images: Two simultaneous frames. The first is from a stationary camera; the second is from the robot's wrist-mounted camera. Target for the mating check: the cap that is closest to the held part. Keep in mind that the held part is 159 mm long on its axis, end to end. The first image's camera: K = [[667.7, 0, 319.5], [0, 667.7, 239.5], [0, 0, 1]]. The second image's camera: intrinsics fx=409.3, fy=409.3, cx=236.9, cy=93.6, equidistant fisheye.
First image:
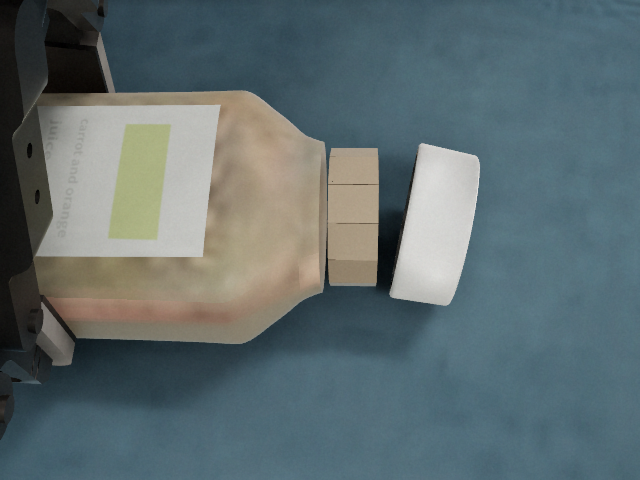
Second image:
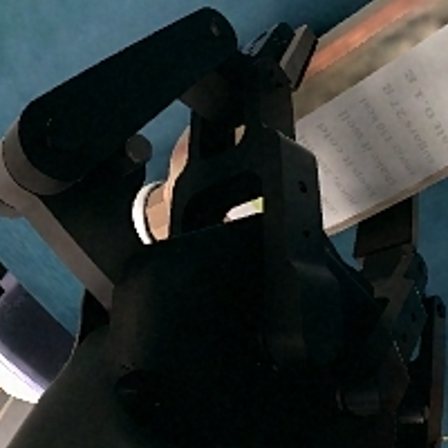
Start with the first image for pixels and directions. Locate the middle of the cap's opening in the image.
(403, 220)
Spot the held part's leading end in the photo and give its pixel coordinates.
(376, 217)
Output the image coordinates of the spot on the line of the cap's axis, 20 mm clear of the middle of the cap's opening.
(330, 206)
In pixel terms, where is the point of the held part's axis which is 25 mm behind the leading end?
(280, 217)
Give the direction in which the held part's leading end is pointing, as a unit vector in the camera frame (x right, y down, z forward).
[1.00, 0.01, -0.06]
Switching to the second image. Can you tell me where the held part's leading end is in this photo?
(176, 221)
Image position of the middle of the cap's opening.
(172, 222)
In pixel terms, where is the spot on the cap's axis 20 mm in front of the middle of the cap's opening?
(206, 213)
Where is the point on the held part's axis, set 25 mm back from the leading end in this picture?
(217, 201)
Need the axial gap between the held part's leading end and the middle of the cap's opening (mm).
7.1 mm
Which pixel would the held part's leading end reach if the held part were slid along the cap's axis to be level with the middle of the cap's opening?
(164, 224)
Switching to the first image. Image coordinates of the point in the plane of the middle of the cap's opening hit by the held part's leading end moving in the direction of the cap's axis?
(403, 223)
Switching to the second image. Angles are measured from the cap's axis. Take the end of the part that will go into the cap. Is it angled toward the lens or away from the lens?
Away from the lens
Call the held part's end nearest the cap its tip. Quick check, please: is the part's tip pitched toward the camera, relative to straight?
No
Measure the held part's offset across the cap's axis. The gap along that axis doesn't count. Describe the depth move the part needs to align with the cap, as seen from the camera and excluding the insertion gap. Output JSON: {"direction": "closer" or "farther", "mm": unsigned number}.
{"direction": "farther", "mm": 6.2}
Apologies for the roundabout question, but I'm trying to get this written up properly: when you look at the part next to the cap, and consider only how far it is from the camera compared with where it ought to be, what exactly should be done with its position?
Move it farther from the camera
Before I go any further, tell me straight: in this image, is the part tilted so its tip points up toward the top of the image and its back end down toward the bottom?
No
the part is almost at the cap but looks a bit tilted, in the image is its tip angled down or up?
its tip is angled down.
